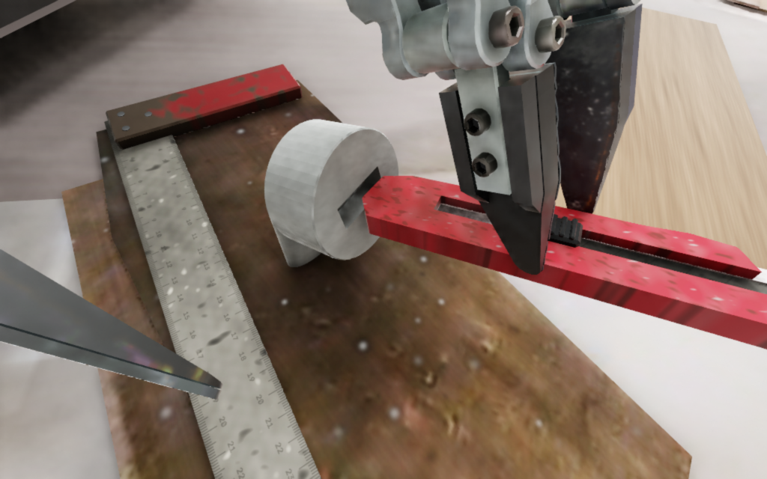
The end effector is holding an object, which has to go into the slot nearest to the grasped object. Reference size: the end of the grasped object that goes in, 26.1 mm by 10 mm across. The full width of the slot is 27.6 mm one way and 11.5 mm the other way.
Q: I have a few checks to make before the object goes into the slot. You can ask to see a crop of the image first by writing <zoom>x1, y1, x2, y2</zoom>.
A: <zoom>180, 30, 590, 440</zoom>
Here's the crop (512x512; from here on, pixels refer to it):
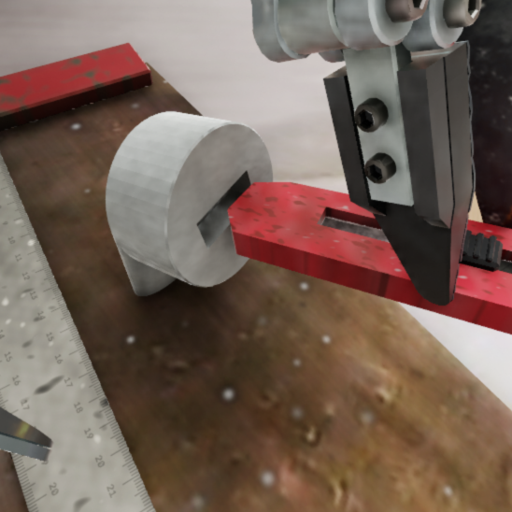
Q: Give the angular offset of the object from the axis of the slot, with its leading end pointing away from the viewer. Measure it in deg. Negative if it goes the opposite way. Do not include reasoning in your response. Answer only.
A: -10
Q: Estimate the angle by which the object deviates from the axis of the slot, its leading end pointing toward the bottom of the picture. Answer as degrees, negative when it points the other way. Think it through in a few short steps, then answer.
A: Leading end at (236, 211)
50 mm back along its center line: (391, 252)
If it were straight, that would be at (385, 256)
The difference has a component of 6.0 px toward the top of the picture
At about 3.67 px/mm, that's 6.0 / 3.67 = 1.6 mm
Its tail end leans asin(1.6 / 50) = 2° that way, so its leading end points toward the bottom of the picture
So: 2
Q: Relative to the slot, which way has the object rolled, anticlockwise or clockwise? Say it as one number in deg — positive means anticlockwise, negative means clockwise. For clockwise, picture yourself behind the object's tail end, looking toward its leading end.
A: -4
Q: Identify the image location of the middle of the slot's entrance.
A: (227, 209)
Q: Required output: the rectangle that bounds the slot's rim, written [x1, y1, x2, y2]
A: [196, 169, 254, 249]
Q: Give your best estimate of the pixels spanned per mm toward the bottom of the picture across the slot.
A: 3.0
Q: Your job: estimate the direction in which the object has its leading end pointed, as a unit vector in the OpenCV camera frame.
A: [-0.90, -0.27, 0.35]
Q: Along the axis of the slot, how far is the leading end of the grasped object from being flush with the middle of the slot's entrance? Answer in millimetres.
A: 3.9 mm
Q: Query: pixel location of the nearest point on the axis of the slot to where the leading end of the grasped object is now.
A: (236, 211)
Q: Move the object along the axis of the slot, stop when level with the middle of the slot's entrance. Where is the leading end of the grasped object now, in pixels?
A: (227, 208)
